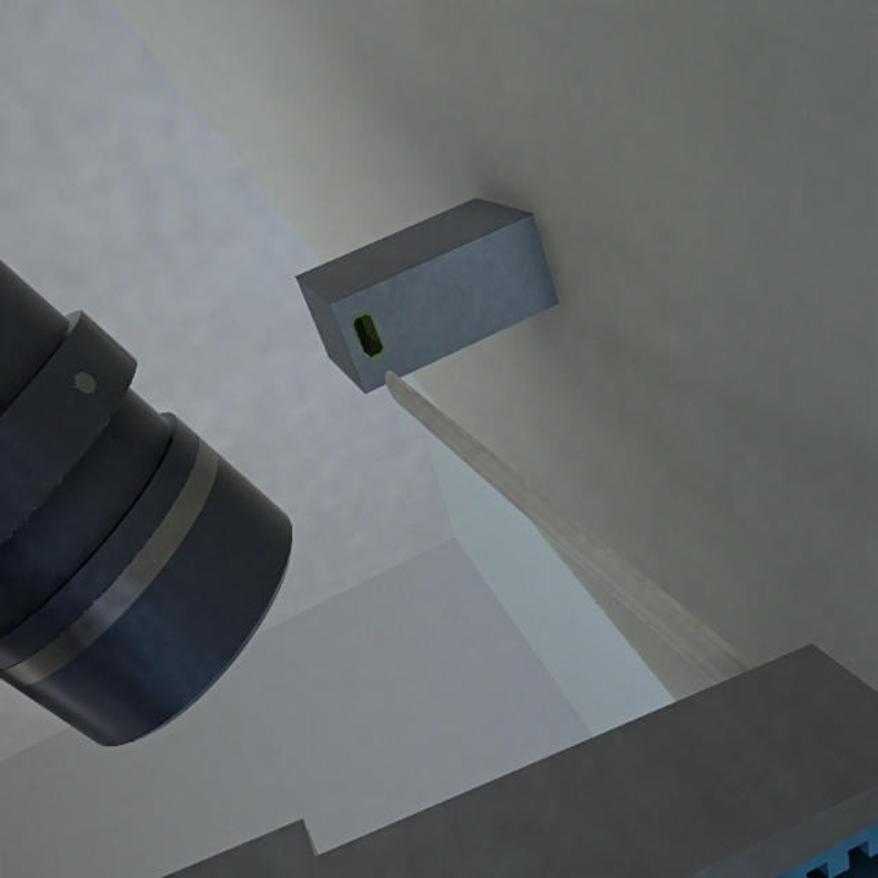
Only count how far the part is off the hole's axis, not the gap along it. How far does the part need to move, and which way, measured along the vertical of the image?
4.2 mm toward the top
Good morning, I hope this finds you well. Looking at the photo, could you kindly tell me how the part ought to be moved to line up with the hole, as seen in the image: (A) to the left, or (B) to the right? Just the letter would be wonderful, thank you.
B
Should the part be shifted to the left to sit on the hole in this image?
No
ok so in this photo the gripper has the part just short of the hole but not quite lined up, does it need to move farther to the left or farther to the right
farther to the right
